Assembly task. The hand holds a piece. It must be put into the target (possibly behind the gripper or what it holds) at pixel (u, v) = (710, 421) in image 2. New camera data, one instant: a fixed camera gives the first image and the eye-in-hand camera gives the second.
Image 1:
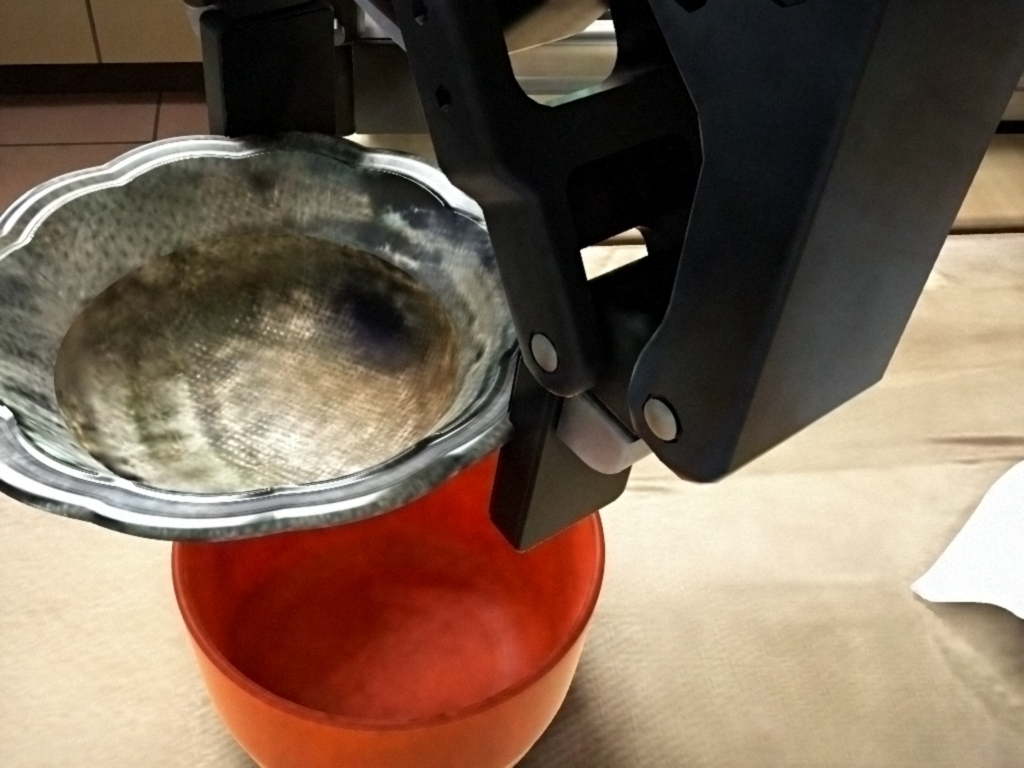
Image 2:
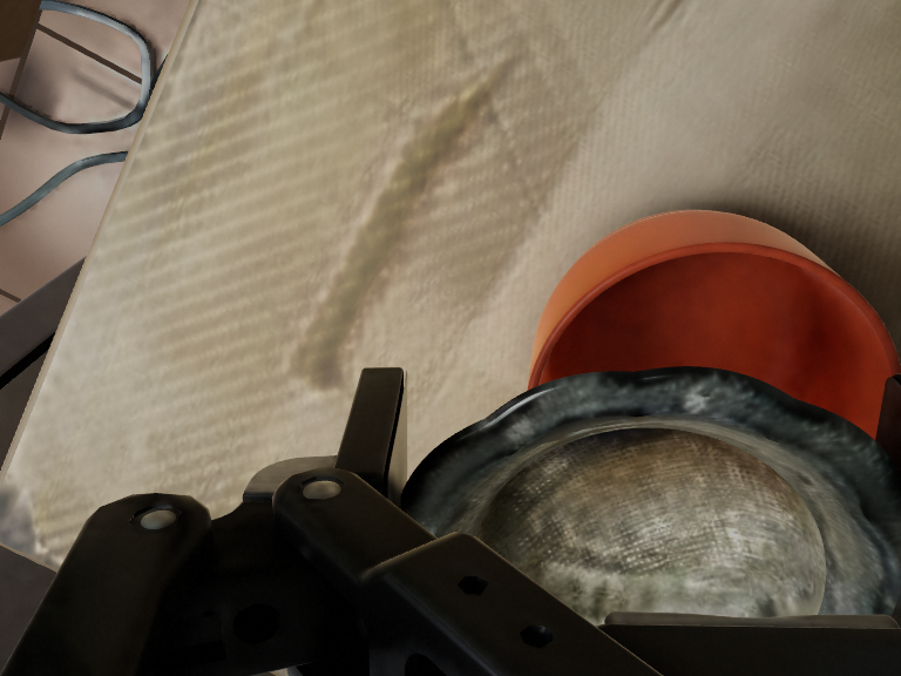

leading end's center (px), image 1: (269, 429)
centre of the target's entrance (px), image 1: (392, 531)
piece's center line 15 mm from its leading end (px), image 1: (261, 362)
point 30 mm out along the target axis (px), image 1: (392, 412)
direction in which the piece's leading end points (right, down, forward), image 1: [-0.07, 0.72, 0.69]
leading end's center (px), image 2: (634, 530)
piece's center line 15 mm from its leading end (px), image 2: (642, 579)
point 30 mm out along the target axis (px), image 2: (741, 503)
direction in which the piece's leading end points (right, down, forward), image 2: [0.10, -0.38, 0.92]
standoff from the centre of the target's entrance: 0.020 m
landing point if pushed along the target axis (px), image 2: (625, 476)
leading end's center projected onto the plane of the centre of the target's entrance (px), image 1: (278, 504)

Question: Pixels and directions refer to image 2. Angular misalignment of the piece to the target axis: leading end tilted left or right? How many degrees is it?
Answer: 0.7 degrees right

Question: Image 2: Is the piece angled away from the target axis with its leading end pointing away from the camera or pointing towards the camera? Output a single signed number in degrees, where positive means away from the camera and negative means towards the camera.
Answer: +0.7

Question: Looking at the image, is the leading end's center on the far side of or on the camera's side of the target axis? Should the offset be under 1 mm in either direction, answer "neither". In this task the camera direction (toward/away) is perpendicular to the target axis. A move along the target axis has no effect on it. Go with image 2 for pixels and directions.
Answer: far side

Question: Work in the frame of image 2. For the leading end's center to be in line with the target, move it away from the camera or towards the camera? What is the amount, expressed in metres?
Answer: 0.008 m towards

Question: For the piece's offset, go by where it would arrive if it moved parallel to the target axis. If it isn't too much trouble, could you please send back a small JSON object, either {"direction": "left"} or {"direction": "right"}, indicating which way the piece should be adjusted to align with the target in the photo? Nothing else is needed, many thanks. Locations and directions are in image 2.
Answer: {"direction": "right"}
